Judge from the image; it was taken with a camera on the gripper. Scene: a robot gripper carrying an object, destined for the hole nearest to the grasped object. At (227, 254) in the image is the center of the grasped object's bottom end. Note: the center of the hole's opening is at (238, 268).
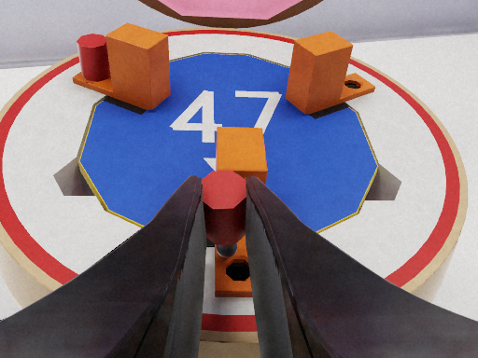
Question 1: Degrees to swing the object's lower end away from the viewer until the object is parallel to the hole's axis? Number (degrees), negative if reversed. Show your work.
If it were straight, the object would be seen about 39° from end-on
It's seen about 30° from end-on
Its tail end leans 39 - 30 = 9° toward the viewer, so its lower end points away from the viewer
Final answer: -9
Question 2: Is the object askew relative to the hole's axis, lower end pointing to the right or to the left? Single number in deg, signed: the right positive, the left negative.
+4
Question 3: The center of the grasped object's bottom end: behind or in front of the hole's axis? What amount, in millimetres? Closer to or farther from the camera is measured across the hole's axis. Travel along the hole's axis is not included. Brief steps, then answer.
Lower end at (227, 254), hole at (238, 268)
Gap along the axis ≈ 1.2 mm
Pushed straight in, it lands at (227, 257)
Its miss has a component of 9.8 px away from the viewer
Scale that way ≈ 2.74 px/mm
Offset = 9.8 / 2.74 = 3.6 mm
Final answer: 3.6 mm behind
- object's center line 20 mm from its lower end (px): (224, 215)
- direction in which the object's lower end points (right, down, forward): [0.02, 0.63, 0.77]
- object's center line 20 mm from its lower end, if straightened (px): (231, 207)
